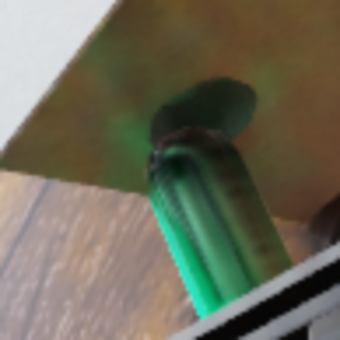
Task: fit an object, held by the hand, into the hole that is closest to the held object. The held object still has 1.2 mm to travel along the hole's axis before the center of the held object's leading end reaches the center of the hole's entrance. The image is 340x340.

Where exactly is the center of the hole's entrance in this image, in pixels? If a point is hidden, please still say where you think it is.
[203, 119]
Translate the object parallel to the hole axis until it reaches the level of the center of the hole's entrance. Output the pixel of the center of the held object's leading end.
[177, 138]
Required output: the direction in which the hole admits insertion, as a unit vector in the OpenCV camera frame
[-0.37, -0.85, 0.39]
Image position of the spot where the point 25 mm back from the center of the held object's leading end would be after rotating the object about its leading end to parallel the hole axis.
[228, 255]
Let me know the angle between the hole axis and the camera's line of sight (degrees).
55 deg
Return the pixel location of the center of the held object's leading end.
[179, 143]
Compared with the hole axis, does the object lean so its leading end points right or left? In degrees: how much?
Left, 1 deg
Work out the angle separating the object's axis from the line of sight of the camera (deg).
58 deg
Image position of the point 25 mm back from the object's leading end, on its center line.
[231, 255]
